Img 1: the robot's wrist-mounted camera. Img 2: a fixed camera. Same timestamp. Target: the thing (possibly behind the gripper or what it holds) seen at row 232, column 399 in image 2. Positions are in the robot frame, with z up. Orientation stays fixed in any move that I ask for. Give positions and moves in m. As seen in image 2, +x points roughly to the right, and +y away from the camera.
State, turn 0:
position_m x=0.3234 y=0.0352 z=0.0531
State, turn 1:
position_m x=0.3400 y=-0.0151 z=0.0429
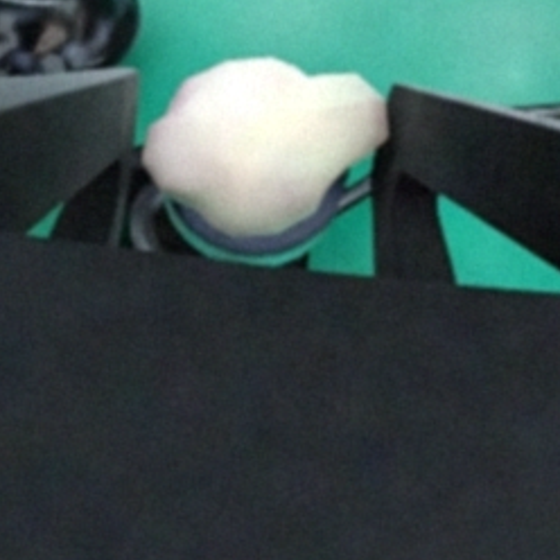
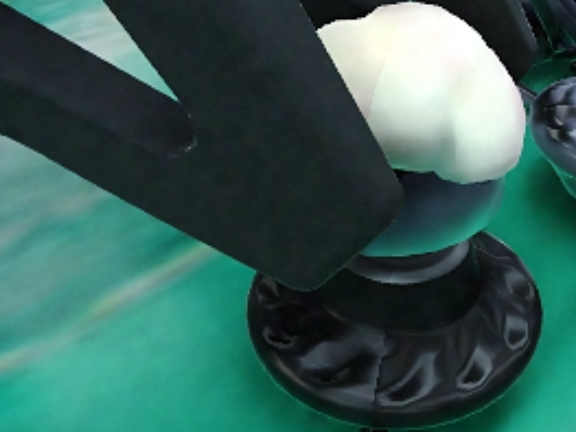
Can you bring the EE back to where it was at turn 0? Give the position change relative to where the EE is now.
x=-0.0166 y=0.0503 z=0.0102
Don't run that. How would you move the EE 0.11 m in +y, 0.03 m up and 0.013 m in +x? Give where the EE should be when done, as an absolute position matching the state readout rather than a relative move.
x=0.3530 y=0.0949 z=0.0729
